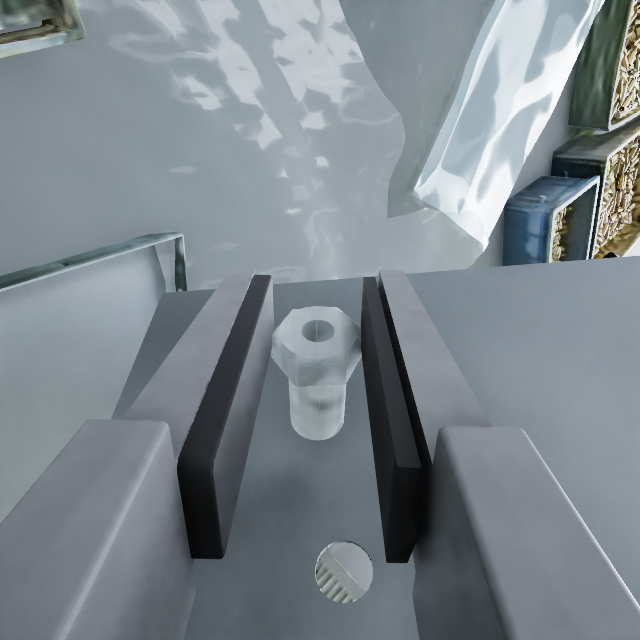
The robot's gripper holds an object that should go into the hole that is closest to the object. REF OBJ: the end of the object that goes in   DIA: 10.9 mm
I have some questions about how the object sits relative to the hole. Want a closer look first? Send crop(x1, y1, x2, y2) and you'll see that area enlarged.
crop(150, 250, 540, 640)
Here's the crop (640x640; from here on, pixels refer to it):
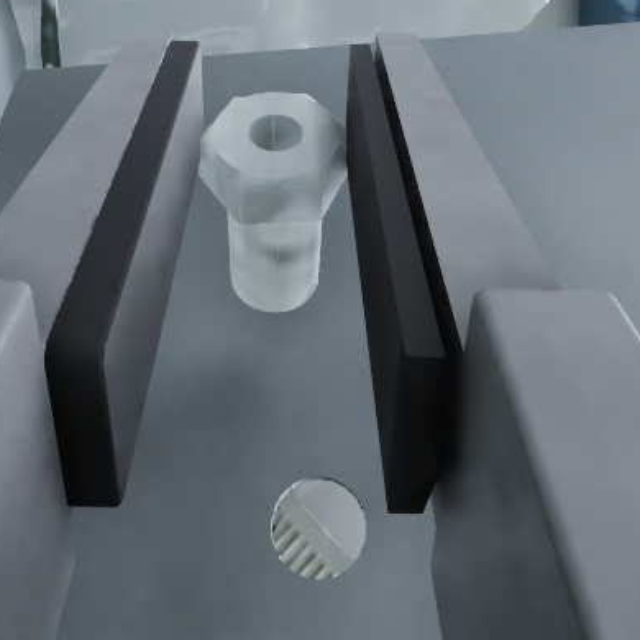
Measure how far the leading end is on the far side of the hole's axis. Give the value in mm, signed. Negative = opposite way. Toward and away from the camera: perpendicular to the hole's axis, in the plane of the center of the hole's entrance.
24
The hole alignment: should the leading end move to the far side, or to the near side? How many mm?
Near side, 24 mm
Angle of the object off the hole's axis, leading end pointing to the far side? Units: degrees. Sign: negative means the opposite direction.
-1
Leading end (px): [274, 278]
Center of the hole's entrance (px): [318, 525]
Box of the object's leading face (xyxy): [231, 244, 317, 315]
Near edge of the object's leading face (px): [282, 315]
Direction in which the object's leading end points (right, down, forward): [-0.01, 0.76, 0.65]
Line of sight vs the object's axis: 37 degrees
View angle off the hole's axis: 19 degrees
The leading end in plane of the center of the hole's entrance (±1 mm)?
No
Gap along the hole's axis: 17 mm
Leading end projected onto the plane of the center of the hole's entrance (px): [288, 348]
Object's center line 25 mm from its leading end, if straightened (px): [246, 139]
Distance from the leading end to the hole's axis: 24 mm
